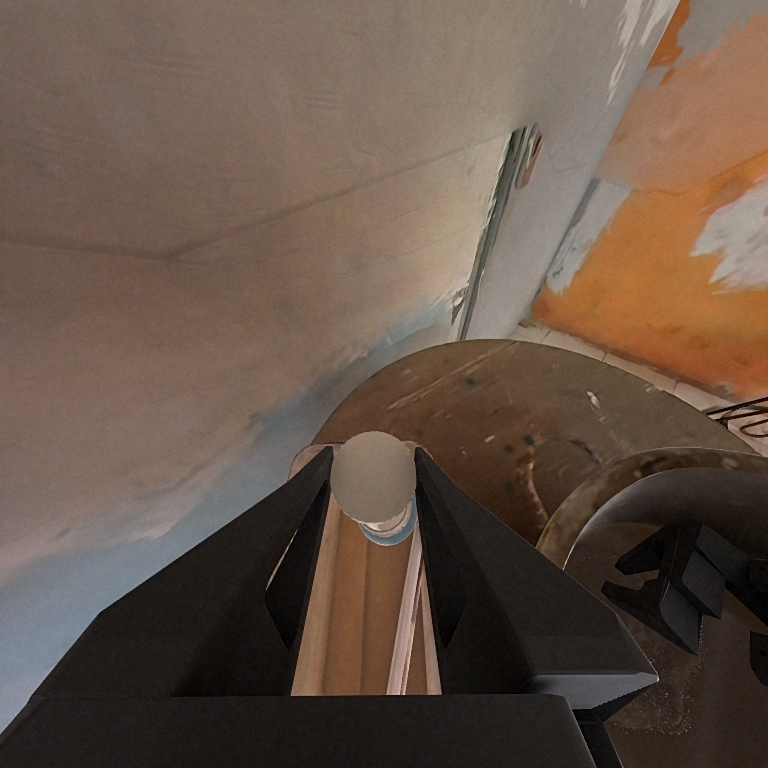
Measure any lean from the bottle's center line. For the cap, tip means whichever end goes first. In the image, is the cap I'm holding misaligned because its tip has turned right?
No
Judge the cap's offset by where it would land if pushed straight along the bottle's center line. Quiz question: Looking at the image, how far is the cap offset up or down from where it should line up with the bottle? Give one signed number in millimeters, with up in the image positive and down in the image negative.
+6.6 mm
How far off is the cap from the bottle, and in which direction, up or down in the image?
6.6 mm up
